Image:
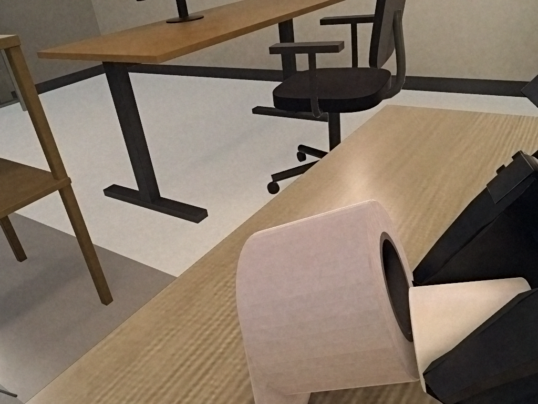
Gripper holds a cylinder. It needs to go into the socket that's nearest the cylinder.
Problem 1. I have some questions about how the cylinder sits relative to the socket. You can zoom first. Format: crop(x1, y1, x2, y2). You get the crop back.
crop(290, 164, 530, 404)
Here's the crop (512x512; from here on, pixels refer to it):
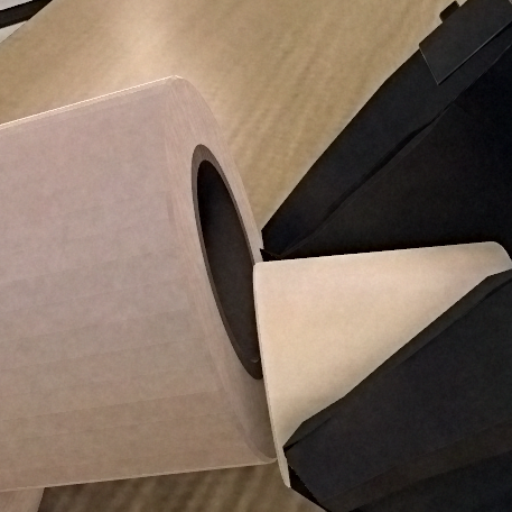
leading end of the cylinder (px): (269, 371)
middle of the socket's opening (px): (231, 258)
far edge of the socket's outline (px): (251, 259)
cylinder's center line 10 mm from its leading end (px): (348, 367)
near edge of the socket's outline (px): (207, 256)
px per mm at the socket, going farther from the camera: 1.5
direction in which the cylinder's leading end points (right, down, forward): [-0.93, 0.15, 0.32]
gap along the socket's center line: 3 mm
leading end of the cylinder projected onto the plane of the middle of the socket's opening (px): (245, 375)
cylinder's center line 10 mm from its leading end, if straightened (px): (346, 360)
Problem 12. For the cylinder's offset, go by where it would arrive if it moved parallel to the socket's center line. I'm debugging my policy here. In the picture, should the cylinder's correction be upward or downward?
Upward
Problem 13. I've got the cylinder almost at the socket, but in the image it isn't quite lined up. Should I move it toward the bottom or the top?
top
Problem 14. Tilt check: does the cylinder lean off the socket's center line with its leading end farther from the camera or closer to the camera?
closer
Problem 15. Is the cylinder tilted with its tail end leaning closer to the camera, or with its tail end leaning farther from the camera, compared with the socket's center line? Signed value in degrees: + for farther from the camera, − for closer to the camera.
7
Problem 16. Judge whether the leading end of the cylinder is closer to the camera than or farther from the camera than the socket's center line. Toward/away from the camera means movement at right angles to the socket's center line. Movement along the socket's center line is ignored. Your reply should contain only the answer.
closer
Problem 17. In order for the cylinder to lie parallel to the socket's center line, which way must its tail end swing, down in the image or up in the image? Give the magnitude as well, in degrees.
up, 6°
